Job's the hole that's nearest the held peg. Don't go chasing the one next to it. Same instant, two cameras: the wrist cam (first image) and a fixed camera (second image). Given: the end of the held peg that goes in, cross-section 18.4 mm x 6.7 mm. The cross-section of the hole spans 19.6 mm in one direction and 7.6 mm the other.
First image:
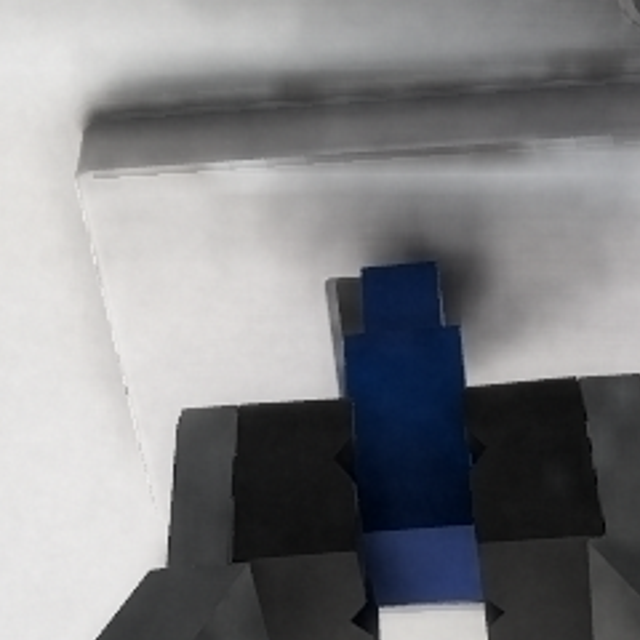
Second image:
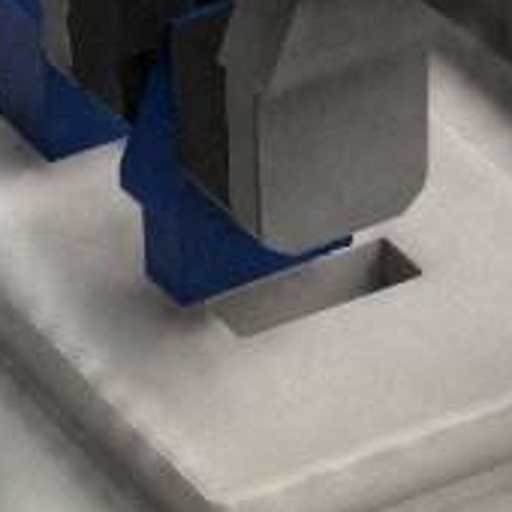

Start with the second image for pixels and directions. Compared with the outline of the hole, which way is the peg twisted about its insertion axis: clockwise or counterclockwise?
It's twisted counterclockwise.
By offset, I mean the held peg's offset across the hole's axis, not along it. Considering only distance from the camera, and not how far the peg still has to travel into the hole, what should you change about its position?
Move it closer to the camera
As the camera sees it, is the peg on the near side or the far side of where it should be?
the far side
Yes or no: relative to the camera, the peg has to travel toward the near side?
Yes
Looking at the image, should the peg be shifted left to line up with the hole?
No
